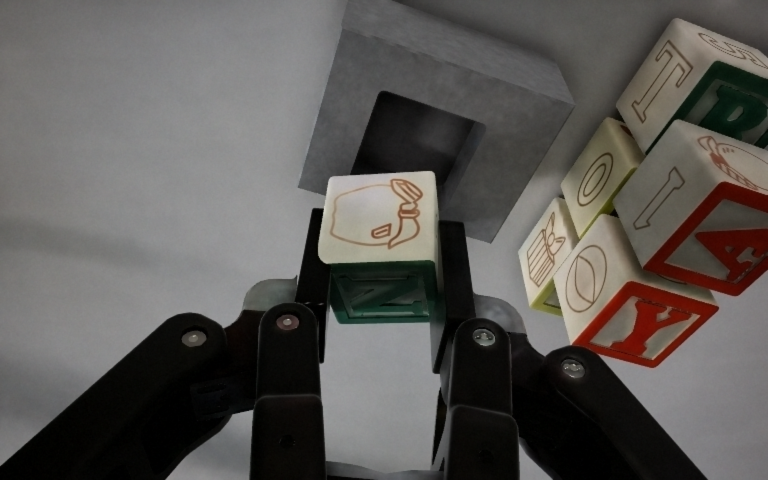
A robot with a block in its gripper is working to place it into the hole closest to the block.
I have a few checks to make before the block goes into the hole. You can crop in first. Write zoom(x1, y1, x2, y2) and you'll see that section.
zoom(260, 40, 570, 350)
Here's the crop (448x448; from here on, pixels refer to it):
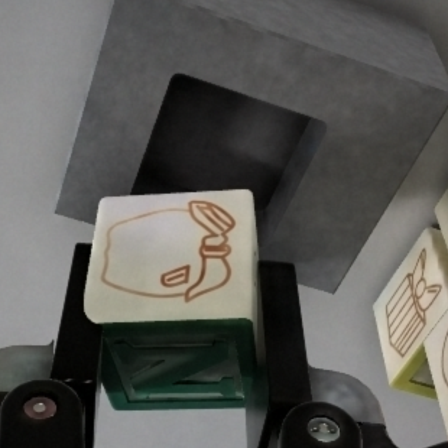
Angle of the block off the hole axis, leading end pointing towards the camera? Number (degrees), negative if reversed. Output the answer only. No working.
12
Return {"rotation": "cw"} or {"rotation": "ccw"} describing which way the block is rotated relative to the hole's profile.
{"rotation": "ccw"}
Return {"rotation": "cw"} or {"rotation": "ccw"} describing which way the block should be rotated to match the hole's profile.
{"rotation": "cw"}
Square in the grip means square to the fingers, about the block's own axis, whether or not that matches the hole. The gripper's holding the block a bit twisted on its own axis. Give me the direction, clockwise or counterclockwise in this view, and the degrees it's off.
Counterclockwise, 13°
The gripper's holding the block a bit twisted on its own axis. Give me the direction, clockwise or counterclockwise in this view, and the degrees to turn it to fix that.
Clockwise, 13°
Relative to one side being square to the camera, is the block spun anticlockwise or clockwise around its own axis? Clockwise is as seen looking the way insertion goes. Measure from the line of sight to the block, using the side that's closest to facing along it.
anticlockwise
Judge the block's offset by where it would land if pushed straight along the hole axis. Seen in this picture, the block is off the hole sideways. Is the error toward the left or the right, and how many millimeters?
Toward the left, 7.2 mm
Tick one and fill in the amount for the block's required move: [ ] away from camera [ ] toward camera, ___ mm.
Toward camera, 13.4 mm
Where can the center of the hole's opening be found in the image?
(223, 166)
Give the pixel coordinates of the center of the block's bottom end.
(184, 241)
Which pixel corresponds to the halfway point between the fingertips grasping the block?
(179, 291)
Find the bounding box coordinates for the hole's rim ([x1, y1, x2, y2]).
[125, 70, 331, 248]
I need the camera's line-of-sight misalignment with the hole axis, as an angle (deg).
32
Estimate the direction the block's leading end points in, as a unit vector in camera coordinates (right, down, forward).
[0.05, -0.80, 0.60]
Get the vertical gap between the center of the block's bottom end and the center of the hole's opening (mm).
7.5
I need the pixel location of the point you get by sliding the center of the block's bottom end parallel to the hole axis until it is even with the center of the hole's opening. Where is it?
(186, 220)
